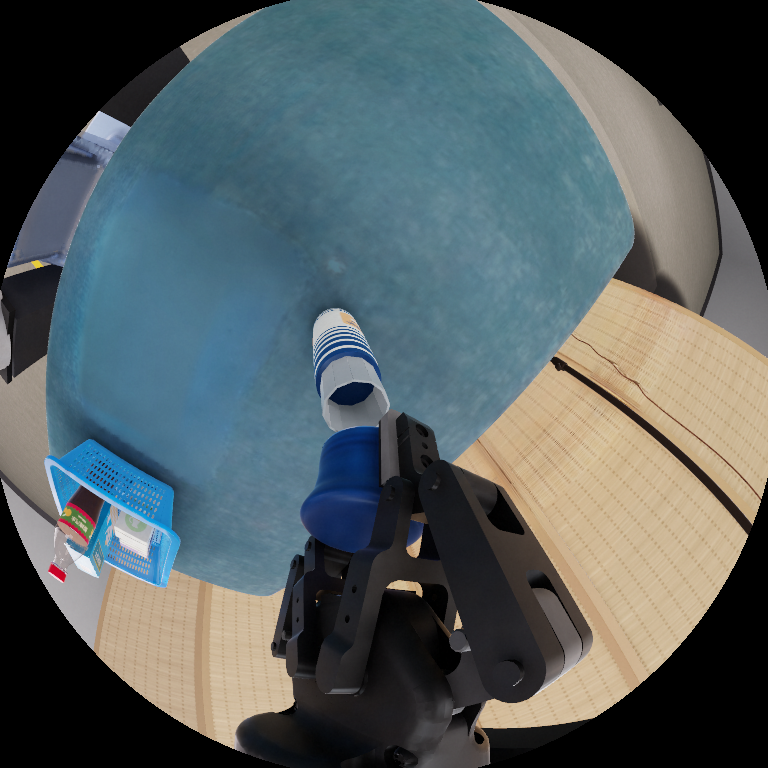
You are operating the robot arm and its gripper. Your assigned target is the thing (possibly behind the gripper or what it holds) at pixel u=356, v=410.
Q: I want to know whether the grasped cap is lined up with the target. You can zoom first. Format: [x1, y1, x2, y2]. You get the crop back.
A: [250, 340, 530, 620]
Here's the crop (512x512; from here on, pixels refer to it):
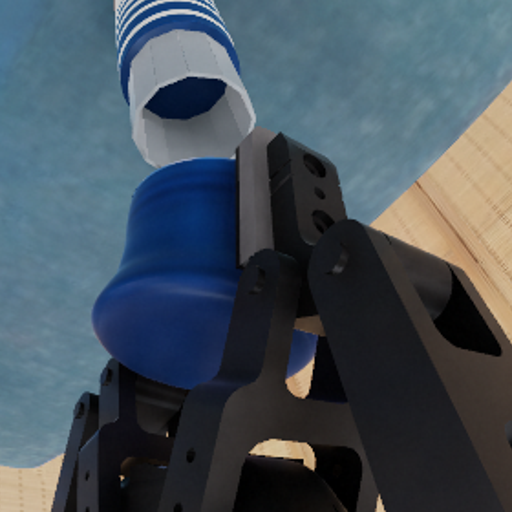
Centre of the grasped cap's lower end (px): (217, 224)
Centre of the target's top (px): (194, 128)
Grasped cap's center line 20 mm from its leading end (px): (210, 286)
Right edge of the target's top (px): (255, 111)
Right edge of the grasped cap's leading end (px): (307, 217)
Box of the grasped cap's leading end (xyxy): [130, 157, 306, 276]
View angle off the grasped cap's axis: 48.1°
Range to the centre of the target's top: 16.1 cm
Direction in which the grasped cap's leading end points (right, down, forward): [0.04, -0.52, 0.86]
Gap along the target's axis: 41 mm
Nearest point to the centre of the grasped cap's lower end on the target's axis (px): (219, 213)
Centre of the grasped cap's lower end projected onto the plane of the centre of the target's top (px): (193, 138)
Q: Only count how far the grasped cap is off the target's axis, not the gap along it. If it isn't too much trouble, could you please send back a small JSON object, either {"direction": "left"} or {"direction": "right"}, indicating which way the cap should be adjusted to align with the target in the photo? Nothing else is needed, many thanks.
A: {"direction": "right"}
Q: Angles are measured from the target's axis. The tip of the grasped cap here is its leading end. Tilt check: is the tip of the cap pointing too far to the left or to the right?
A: right
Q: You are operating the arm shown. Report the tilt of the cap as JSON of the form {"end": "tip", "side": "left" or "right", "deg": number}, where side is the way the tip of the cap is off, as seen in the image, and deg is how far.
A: {"end": "tip", "side": "right", "deg": 16.4}
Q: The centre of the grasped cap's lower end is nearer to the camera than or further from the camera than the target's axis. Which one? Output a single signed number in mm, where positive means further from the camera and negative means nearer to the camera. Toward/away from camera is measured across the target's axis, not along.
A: +4
